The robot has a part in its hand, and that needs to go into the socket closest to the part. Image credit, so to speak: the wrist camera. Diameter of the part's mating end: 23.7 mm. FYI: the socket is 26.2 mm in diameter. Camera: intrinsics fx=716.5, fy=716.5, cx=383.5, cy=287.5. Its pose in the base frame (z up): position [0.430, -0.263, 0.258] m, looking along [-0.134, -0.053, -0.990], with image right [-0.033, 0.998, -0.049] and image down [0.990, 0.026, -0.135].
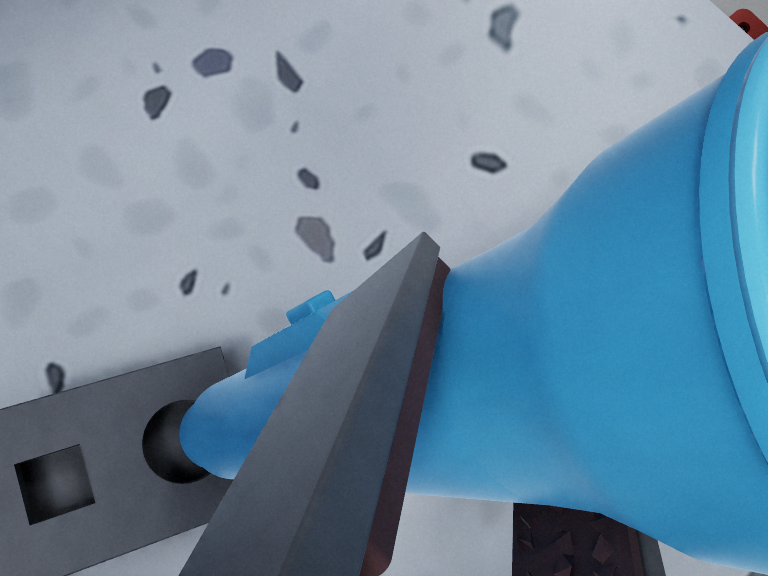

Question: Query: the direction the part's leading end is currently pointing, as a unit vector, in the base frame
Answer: [0.13, -0.53, -0.84]

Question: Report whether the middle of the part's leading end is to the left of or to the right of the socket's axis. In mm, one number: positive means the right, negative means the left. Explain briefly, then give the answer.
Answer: Leading end at (214, 432), socket at (185, 441)
Gap along the axis ≈ 2.8 mm
Pushed straight in, it lands at (213, 432)
Its miss has a component of 27.5 px to the right
Scale that way ≈ 3.2 px/mm
Offset = 27.5 / 3.2 = 8.6 mm
So: +8.6

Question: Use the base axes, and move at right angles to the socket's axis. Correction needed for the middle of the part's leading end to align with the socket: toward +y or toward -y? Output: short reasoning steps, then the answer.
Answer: Move to the right ≈ -8.6 mm, along [0.00, 0.93, -0.36]
Move toward the bottom of the picture ≈ 2.6 mm, along [1.00, 0.04, 0.09]
y: -8.6 × 0.93 + 2.6 × 0.04 = -7.9 mm
So: -y

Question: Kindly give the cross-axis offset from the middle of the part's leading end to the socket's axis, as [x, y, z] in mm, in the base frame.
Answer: [2.7, -7.9, 3.3]

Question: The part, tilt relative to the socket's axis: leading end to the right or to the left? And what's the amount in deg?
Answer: Left, 11°

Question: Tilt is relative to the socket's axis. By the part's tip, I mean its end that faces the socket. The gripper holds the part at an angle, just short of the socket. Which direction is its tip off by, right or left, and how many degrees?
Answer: Left, 11 degrees

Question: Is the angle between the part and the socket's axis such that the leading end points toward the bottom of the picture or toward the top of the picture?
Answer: Down

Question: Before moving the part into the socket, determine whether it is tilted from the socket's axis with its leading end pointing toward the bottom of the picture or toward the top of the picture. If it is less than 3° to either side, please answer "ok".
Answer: ok

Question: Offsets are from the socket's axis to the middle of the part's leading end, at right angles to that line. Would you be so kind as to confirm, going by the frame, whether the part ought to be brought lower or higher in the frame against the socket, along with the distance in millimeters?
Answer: Lower, 2.6 mm

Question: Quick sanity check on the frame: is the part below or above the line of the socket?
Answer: Above

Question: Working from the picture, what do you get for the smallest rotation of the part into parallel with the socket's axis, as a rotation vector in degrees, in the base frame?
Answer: [11, 2, 0]

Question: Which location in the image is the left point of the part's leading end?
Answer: (178, 431)

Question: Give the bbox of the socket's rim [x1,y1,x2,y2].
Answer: [142, 399, 227, 483]

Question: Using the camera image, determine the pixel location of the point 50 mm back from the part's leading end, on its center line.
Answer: (270, 421)

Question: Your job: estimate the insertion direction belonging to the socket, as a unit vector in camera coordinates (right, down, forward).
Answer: [-0.31, 0.21, 0.93]

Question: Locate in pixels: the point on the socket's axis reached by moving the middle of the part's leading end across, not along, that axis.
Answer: (185, 441)
